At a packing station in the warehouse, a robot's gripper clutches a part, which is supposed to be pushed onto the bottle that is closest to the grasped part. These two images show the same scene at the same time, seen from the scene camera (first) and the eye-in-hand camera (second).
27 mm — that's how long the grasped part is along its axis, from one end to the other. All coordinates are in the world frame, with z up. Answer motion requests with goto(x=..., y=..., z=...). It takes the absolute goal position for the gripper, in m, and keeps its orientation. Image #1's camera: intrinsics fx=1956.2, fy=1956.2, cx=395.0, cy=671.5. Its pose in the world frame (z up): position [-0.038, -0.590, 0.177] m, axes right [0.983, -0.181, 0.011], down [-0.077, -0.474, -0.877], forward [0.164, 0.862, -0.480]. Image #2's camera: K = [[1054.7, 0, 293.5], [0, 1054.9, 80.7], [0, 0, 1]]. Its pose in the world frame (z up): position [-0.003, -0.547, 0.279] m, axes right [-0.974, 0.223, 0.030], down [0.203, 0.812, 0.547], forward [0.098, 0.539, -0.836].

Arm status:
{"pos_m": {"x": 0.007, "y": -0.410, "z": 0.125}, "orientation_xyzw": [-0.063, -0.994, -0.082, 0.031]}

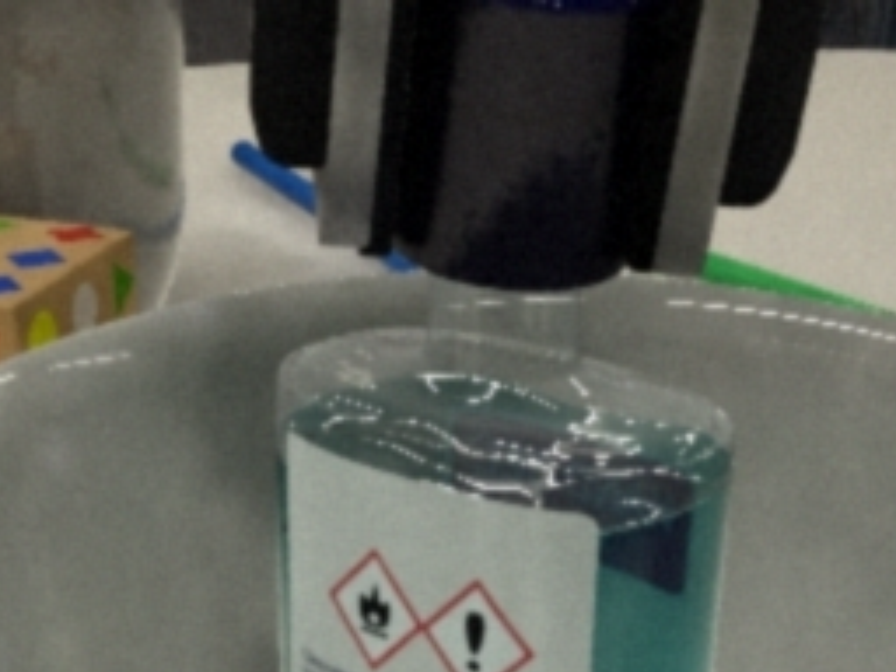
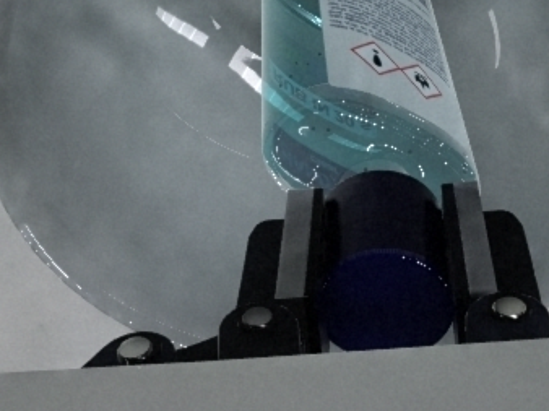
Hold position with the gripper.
goto(x=0.007, y=-0.410, z=0.125)

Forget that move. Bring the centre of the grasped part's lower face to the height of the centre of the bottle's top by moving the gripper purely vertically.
goto(x=0.007, y=-0.410, z=0.113)
